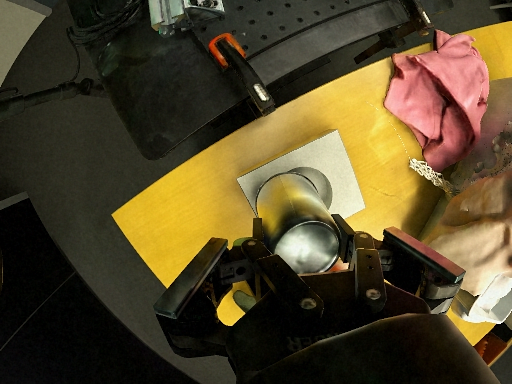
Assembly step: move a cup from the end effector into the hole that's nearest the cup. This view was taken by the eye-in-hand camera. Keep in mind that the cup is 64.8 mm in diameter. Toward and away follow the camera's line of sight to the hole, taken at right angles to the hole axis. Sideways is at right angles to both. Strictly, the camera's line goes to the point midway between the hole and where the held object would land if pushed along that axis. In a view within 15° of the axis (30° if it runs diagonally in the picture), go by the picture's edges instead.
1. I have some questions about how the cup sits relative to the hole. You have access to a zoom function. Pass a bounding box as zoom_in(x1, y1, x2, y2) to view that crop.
zoom_in(180, 130, 350, 300)
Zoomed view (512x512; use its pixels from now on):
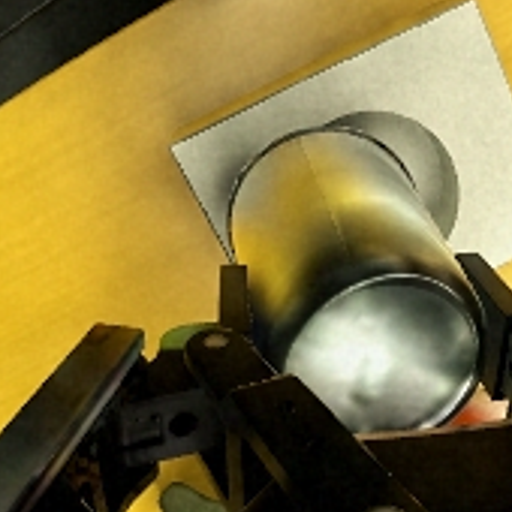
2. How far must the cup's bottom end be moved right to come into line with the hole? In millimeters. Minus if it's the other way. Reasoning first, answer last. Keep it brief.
Leading end at x=324, y=221, hole at x=370, y=204
Gap along the axis ≈ 23.6 mm
Pushed straight in, it lands at x=315, y=200
Its miss has a component of 46.0 px left
Scale that way ≈ 2.71 px/mm
Offset = 46.0 / 2.71 = 17.0 mm
So: 17.0
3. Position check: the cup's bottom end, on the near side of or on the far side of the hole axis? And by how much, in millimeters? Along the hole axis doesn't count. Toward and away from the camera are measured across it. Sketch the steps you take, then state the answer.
Leading end at x=324, y=221, hole at x=370, y=204
Gap along the axis ≈ 23.6 mm
Pushed straight in, it lands at x=315, y=200
Its miss has a component of 31.3 px to the near side
Scale that way ≈ 2.56 px/mm
Offset = 31.3 / 2.56 = 12.2 mm
So: Near side, 12.2 mm
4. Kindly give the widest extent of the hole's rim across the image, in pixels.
188 px
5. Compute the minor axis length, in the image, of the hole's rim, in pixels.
175 px
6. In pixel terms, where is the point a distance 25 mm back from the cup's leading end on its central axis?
x=335, y=249
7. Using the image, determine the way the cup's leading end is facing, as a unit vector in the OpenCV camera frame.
[0.00, -0.29, 0.96]
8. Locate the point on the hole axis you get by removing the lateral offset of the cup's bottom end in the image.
x=384, y=224
